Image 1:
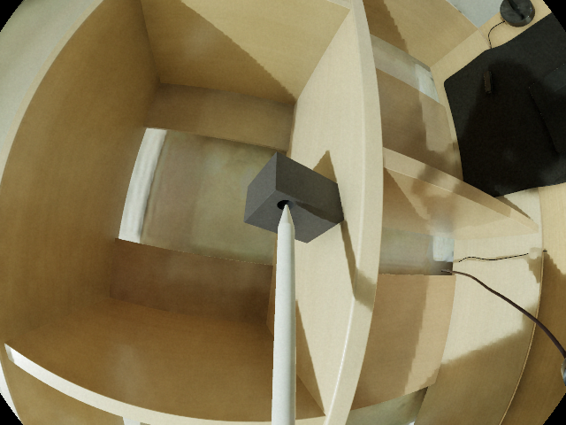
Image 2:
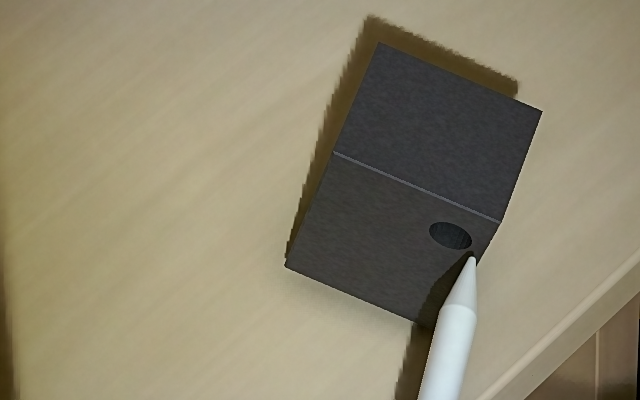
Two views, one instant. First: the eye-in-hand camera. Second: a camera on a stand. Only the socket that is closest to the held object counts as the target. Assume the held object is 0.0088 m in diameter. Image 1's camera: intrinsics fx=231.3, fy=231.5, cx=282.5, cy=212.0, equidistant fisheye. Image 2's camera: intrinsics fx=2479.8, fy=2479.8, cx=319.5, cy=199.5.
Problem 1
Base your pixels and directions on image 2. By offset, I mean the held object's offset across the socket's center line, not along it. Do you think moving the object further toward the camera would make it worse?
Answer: Yes
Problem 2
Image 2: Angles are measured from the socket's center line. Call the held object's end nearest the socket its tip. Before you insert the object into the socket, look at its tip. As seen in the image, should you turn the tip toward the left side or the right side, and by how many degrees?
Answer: The right side, 5 degrees
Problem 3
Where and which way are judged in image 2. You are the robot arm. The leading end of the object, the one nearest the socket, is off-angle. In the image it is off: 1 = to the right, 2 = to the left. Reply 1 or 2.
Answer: 2
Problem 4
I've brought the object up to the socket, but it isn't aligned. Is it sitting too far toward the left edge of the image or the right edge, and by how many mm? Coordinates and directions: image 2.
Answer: The right edge, 7 mm
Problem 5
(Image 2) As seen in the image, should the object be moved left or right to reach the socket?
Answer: Left
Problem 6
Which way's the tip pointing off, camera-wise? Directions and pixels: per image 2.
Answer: Away from the camera.
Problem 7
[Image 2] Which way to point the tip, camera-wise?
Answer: Toward the camera.
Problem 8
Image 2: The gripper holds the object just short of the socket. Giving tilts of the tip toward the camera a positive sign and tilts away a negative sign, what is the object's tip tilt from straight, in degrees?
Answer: -4°
